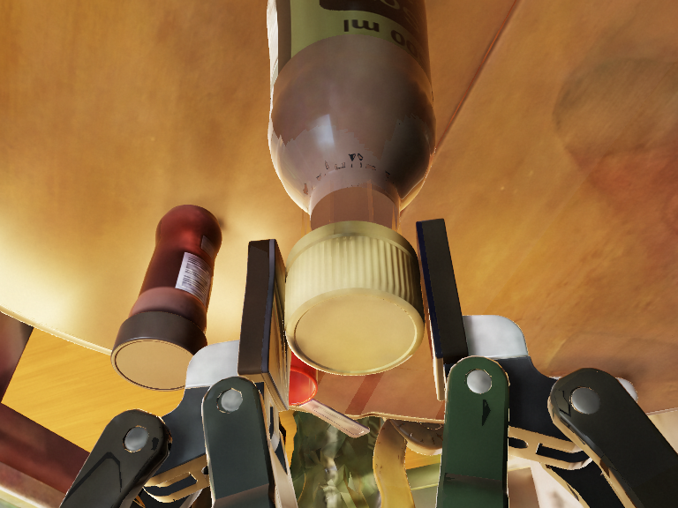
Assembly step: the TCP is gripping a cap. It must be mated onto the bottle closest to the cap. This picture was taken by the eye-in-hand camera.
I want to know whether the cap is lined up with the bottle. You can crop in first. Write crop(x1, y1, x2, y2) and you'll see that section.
crop(240, 150, 490, 400)
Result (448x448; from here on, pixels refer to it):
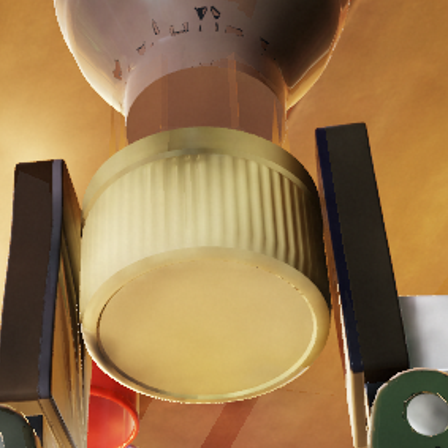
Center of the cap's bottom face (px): (201, 217)
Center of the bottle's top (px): (200, 194)
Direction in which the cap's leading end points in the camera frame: [0.00, -0.70, 0.72]
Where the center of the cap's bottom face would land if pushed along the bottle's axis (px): (200, 179)
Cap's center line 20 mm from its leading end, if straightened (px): (203, 329)

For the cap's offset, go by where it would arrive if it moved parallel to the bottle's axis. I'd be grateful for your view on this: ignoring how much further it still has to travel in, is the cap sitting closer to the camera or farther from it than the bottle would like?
closer

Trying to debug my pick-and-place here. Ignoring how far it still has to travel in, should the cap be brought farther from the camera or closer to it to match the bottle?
Farther
